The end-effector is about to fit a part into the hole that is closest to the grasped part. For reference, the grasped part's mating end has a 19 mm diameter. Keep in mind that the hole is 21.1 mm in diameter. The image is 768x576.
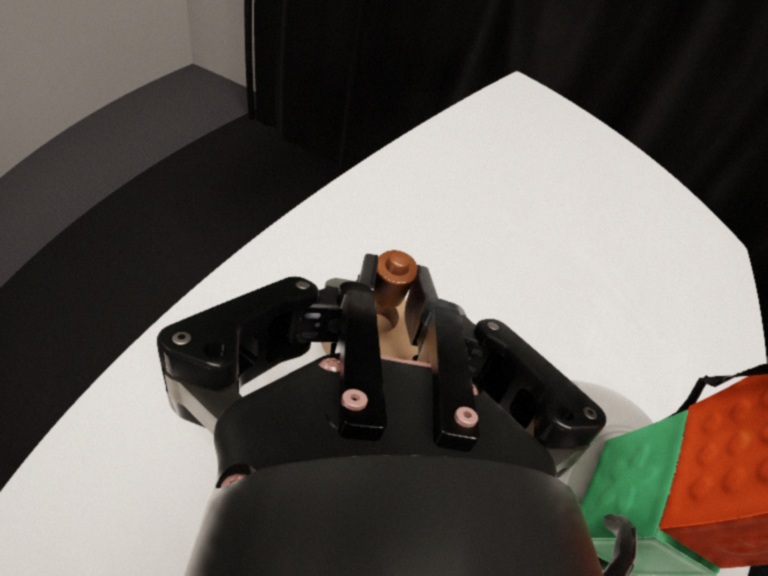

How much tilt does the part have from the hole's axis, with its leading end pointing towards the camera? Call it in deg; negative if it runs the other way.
1
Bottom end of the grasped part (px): (387, 294)
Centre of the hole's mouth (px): (380, 315)
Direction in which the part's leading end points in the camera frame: [-0.17, 0.55, 0.82]
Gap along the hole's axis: 23.0 mm
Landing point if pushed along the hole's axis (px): (380, 315)
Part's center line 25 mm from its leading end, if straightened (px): (397, 265)
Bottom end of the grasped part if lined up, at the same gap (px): (388, 294)
